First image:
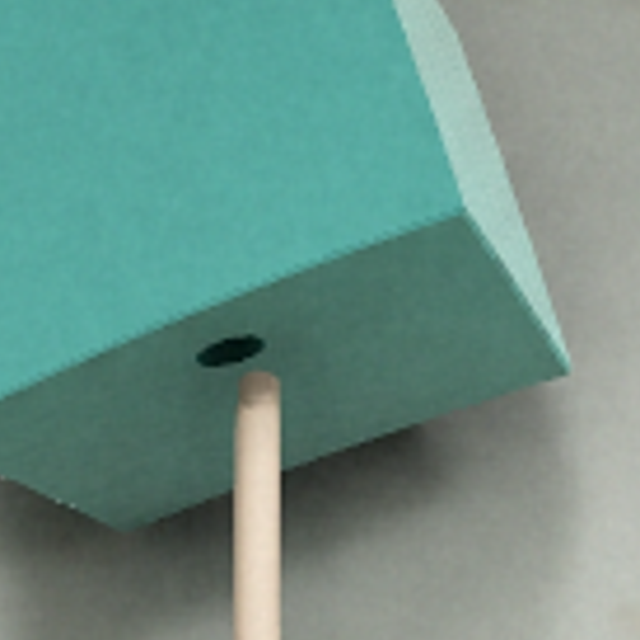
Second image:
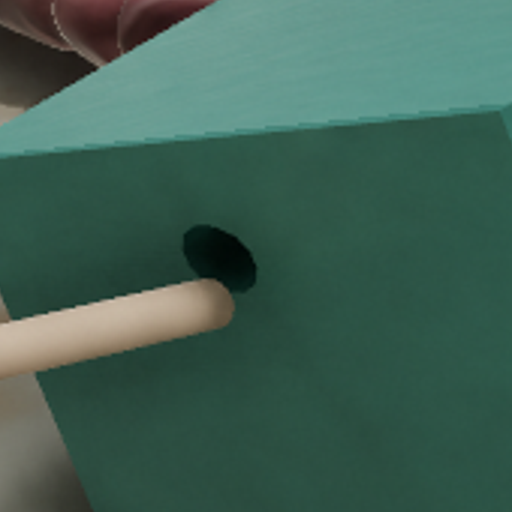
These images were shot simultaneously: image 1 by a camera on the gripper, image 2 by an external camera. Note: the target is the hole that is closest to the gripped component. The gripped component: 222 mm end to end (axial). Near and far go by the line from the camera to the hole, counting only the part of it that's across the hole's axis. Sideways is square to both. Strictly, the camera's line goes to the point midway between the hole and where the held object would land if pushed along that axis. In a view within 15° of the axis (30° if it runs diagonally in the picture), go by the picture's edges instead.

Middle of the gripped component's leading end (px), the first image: [257, 379]
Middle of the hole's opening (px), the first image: [230, 351]
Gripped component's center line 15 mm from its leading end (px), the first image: [260, 502]
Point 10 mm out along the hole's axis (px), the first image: [255, 437]
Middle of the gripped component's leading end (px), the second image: [219, 301]
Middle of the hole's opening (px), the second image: [218, 258]
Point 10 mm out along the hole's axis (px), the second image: [142, 312]
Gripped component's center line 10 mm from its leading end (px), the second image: [119, 325]
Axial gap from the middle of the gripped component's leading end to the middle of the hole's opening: 3 mm
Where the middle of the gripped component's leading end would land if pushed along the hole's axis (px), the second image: [241, 285]
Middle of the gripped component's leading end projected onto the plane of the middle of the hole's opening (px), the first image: [250, 355]

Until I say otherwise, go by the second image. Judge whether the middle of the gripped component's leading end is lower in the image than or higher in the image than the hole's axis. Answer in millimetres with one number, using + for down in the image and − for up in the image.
3

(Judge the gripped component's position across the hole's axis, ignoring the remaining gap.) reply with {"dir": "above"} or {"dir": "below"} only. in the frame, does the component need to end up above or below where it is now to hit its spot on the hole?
{"dir": "above"}

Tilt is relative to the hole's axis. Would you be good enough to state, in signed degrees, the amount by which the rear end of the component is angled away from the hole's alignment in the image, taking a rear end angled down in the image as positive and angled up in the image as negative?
-17°
